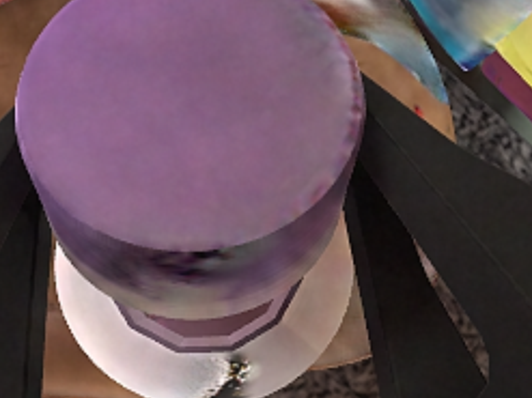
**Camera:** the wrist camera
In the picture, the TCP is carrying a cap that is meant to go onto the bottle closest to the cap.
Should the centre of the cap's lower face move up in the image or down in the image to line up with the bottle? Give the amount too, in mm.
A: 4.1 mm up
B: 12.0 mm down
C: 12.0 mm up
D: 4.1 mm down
B

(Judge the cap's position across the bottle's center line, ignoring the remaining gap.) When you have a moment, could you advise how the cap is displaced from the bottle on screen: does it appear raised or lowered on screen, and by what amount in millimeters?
Raised, 12.0 mm

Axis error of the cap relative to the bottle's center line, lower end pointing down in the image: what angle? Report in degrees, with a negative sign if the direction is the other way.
16
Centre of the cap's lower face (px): [193, 175]
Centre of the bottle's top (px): [202, 255]
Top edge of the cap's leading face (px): [194, 53]
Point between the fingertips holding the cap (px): [188, 113]
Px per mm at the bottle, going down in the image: 4.7

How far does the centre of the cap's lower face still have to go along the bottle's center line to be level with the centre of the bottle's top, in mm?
Can't tell exactly from nearly end-on: roughly 28 to 44 mm. A side view would help.
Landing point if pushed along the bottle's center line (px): [198, 199]
